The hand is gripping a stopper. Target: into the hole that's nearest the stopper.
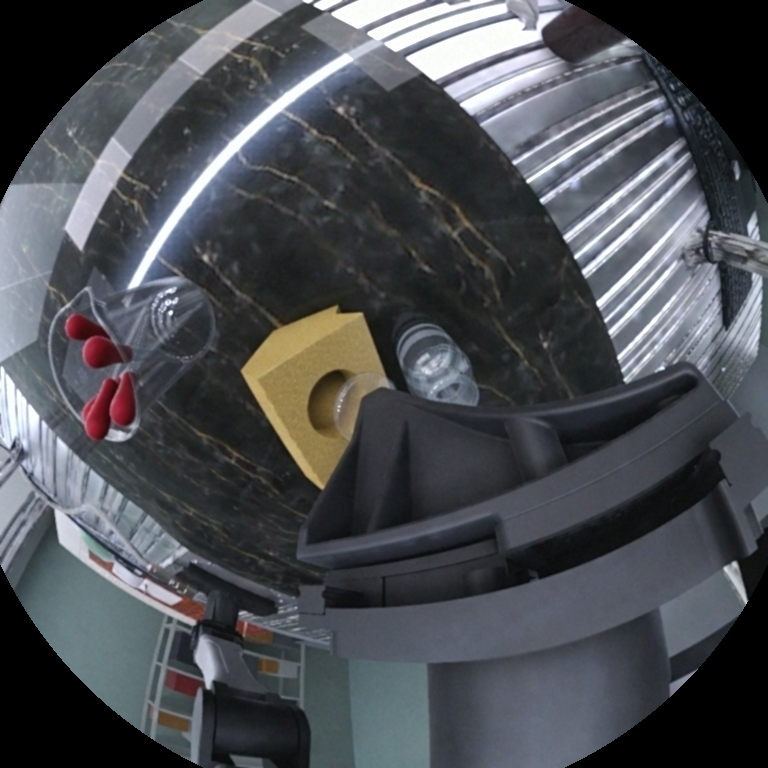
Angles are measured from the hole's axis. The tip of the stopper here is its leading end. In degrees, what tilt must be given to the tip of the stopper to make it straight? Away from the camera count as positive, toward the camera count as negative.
-6°
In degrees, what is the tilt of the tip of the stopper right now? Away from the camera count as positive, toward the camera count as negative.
+6°
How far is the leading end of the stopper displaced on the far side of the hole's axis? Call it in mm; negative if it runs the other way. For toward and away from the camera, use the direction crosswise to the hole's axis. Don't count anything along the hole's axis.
2
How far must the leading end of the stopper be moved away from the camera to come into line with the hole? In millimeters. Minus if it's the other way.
-2
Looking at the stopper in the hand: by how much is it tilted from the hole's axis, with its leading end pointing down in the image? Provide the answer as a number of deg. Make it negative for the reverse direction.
0
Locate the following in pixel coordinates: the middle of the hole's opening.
(338, 404)
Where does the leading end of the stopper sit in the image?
(364, 408)
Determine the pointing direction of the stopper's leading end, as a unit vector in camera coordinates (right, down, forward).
[-0.59, -0.11, 0.80]
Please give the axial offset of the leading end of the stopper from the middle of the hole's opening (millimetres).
20
